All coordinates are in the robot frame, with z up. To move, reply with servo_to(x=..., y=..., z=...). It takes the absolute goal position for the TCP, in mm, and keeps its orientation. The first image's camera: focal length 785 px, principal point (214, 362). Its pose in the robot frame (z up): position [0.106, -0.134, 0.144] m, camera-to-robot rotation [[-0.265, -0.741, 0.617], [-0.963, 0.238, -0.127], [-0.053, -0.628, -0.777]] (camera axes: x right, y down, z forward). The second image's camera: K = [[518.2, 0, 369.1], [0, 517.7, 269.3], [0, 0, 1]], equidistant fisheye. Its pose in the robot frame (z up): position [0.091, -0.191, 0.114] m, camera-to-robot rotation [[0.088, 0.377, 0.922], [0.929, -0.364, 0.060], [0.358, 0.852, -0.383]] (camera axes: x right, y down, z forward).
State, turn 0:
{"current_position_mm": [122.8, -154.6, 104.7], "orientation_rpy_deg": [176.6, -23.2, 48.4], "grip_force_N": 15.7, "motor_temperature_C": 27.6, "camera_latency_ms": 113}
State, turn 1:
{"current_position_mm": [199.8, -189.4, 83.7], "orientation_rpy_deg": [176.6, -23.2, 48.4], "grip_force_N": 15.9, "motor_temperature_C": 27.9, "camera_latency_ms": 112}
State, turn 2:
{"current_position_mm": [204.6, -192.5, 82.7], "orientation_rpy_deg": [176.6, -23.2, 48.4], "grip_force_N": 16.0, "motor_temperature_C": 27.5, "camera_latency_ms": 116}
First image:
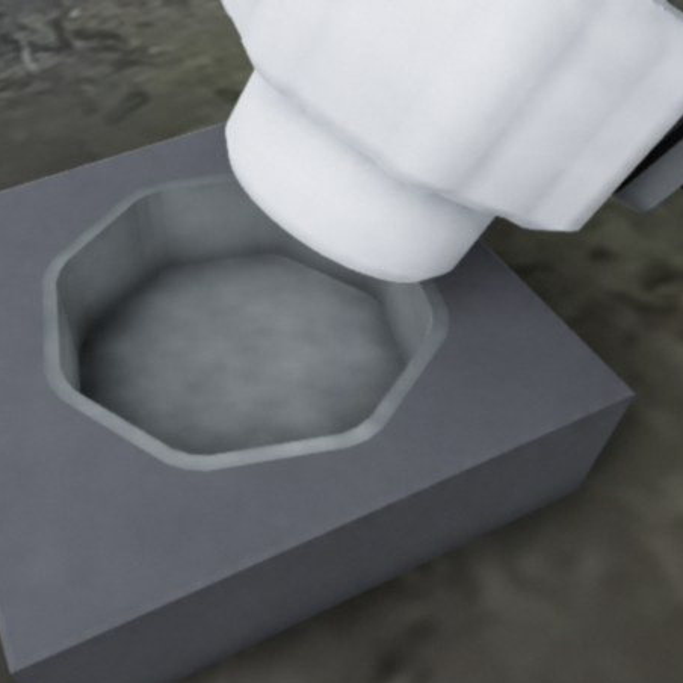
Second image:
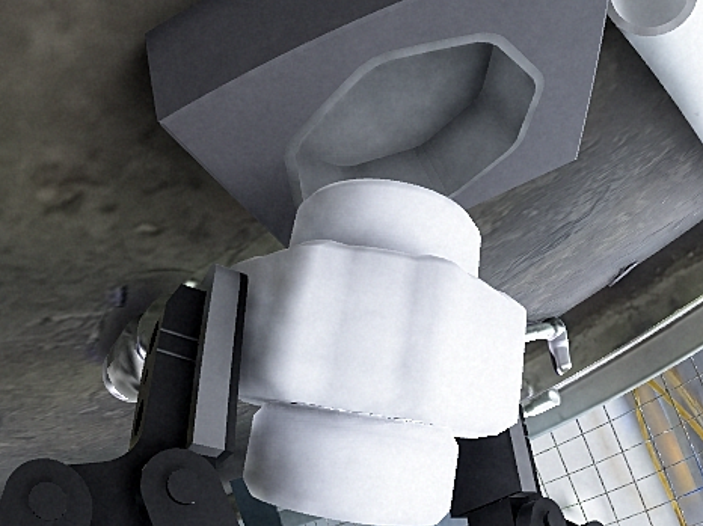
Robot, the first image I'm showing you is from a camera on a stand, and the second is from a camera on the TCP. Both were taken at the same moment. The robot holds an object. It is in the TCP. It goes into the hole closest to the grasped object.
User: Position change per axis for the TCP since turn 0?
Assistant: [81.8, -37.9, -22.0]
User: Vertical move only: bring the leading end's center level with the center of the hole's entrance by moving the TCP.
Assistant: servo_to(x=204.6, y=-192.5, z=63.4)
